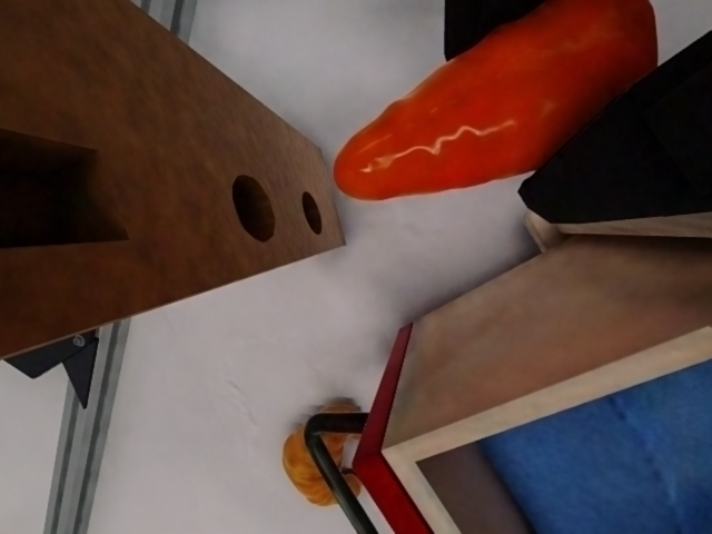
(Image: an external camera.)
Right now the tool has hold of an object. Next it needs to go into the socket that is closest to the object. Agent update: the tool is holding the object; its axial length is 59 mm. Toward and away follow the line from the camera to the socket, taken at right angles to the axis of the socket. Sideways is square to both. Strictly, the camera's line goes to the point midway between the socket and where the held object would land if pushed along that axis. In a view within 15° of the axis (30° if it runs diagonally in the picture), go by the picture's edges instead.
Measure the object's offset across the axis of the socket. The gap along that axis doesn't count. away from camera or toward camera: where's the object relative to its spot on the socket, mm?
toward camera, 4.1 mm

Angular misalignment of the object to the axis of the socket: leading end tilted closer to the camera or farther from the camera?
Closer

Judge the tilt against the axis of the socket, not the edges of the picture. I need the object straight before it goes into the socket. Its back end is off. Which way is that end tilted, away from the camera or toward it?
Away from the camera.

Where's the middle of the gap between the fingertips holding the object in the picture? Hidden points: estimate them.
(532, 113)

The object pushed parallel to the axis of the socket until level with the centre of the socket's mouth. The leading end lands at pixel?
(247, 210)

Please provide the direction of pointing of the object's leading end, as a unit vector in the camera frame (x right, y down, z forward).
[-0.93, 0.35, 0.14]

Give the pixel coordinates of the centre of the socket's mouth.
(255, 208)

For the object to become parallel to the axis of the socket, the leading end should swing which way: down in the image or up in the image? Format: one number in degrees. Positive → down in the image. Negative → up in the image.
-5

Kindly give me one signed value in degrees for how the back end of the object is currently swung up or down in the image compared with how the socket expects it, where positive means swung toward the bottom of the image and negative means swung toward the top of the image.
-5°

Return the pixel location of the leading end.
(335, 182)

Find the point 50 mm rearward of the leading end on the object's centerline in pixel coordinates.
(550, 91)
